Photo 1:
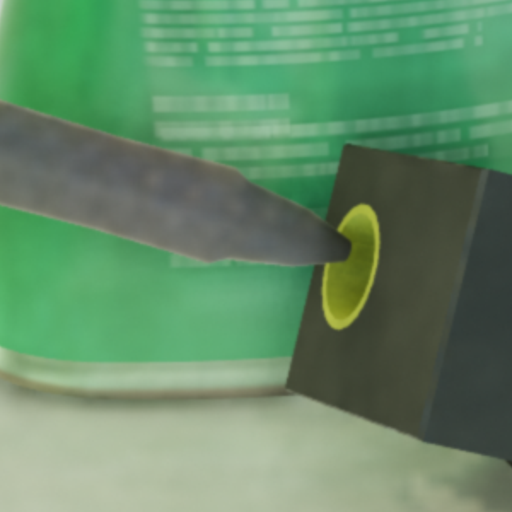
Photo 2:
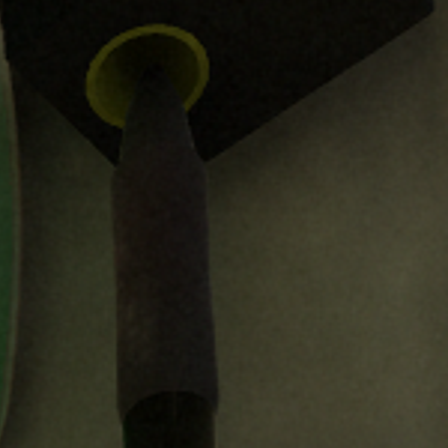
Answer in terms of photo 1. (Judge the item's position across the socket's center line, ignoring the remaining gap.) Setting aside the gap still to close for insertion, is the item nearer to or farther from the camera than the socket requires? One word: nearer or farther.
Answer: nearer

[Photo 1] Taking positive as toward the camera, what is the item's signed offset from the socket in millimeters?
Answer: +1.9 mm

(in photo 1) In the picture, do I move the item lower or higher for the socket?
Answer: Move it lower in the picture.

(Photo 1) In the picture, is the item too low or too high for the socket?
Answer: It's too high in the picture.

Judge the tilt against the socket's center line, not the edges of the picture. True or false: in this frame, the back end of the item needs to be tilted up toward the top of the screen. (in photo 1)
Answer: False
